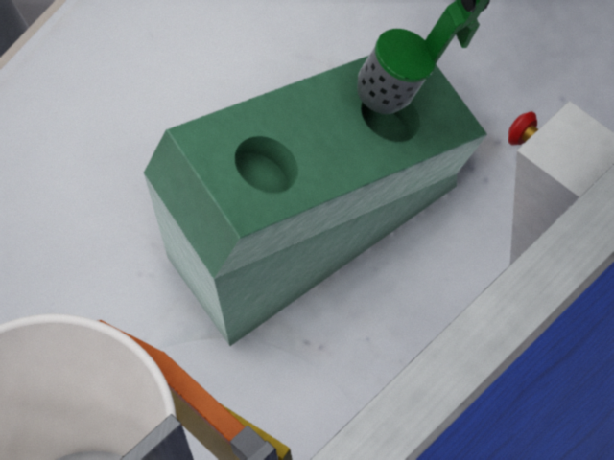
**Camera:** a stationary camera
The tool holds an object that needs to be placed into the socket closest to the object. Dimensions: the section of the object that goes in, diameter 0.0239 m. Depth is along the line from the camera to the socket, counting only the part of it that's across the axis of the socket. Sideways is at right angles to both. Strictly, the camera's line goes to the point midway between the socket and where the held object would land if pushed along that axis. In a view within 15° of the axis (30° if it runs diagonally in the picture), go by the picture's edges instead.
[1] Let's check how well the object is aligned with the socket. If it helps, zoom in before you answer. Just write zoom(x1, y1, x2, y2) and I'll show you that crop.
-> zoom(270, 0, 500, 230)
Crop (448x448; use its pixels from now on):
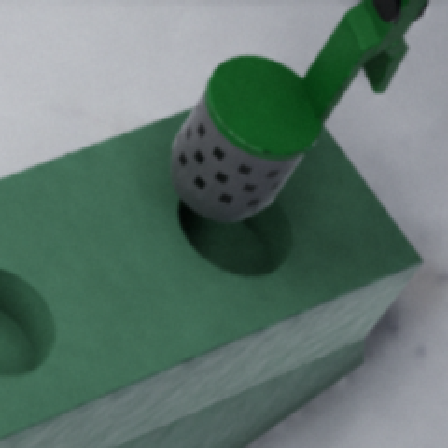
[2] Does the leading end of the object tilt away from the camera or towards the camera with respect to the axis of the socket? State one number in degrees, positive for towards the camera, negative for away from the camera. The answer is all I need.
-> 0
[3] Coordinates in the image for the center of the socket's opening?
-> (235, 224)
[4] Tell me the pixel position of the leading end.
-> (214, 183)
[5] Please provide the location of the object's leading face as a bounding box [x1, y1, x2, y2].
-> [167, 142, 261, 225]
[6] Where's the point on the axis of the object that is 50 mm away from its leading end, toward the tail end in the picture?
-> (311, 35)
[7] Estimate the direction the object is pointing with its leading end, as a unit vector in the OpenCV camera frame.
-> [-0.34, 0.52, 0.78]
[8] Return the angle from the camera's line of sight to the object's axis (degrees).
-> 44 deg
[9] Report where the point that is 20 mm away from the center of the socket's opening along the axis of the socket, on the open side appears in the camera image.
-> (273, 169)
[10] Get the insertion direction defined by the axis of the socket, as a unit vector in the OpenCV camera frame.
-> [-0.35, 0.51, 0.78]
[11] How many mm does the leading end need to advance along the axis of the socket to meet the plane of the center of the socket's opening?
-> 10.7 mm
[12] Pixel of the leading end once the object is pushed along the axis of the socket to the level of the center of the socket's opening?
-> (195, 212)
